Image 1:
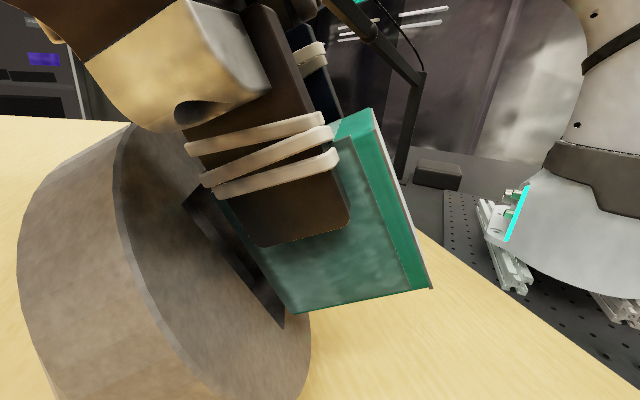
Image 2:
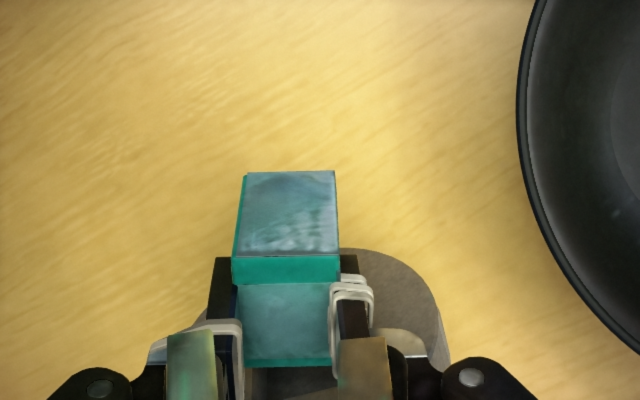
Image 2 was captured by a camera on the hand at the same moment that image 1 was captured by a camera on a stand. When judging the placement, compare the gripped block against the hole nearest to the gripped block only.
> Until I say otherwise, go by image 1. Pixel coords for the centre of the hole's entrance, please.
[248, 243]
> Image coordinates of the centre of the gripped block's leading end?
[271, 232]
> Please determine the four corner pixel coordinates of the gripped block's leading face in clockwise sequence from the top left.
[209, 193], [253, 155], [309, 255], [292, 317]
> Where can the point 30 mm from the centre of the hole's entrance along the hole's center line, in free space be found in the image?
[341, 196]
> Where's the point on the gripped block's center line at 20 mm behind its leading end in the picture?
[336, 211]
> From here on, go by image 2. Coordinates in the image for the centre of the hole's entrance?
[301, 337]
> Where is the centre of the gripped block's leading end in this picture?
[293, 318]
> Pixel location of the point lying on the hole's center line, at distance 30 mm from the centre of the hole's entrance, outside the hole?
[268, 261]
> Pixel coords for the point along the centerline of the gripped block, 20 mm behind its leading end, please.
[290, 263]
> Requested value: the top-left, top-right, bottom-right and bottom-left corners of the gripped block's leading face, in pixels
[252, 276], [337, 274], [341, 368], [242, 370]
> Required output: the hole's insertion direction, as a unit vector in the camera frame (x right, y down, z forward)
[0.28, 0.78, 0.55]
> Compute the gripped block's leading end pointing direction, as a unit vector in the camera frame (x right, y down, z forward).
[0.03, 0.84, 0.54]
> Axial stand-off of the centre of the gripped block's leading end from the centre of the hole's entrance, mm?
7.7 mm
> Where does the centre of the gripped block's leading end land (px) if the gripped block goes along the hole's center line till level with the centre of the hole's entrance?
[301, 337]
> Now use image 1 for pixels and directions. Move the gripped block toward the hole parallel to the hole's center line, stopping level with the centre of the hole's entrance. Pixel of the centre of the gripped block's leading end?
[248, 243]
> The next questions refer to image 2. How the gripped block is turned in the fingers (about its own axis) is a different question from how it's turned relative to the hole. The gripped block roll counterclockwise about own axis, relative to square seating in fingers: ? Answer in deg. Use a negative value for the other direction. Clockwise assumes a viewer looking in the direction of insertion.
-1
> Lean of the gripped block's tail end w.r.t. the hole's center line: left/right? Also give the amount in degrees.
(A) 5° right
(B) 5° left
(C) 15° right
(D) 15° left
C
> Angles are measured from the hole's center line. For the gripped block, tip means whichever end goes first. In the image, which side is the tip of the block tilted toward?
Left
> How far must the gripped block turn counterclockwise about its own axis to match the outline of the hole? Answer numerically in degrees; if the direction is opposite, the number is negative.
+2
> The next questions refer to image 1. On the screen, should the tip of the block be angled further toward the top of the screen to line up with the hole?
No
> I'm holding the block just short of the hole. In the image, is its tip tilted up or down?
Up
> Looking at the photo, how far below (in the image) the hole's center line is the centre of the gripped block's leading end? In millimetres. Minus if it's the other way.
+0.2
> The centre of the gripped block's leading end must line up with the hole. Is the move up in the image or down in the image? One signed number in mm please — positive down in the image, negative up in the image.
-0.2
